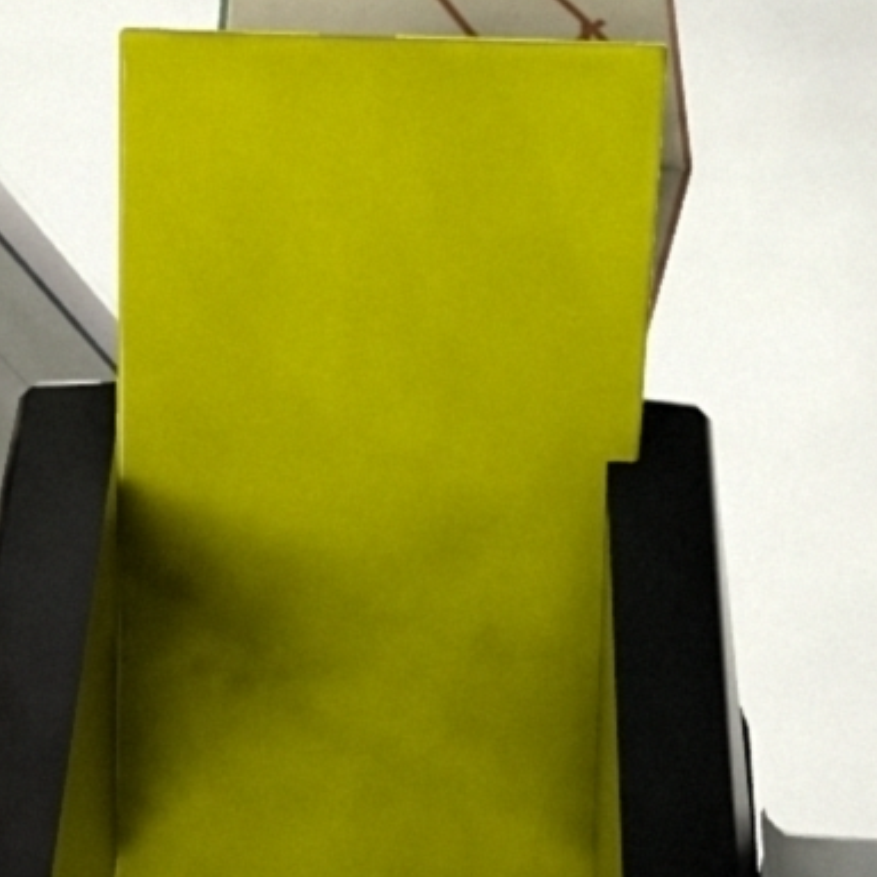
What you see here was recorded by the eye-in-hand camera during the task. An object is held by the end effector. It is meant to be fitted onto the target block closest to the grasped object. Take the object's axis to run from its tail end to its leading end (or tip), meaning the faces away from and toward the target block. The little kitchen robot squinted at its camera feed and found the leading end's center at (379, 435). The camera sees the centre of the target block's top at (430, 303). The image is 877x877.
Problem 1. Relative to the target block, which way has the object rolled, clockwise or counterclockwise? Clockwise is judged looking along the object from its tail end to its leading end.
Counterclockwise

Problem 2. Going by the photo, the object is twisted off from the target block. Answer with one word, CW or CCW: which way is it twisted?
CCW

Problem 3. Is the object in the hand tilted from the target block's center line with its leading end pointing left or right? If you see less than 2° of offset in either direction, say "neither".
neither

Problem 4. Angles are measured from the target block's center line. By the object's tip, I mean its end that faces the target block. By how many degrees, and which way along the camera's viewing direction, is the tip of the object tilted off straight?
9.8° away from the camera

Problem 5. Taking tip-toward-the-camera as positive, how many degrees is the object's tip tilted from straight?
-9.8 degrees

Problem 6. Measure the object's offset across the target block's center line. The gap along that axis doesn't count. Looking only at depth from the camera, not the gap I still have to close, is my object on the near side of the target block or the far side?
It's on the near side.

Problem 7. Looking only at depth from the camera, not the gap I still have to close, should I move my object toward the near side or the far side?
Toward the far side.
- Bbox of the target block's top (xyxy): [194, 135, 699, 446]
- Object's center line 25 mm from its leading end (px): (368, 762)
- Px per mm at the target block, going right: 14.9
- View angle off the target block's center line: 50.7°
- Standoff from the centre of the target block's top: 12.6 mm
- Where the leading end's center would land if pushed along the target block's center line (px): (381, 281)
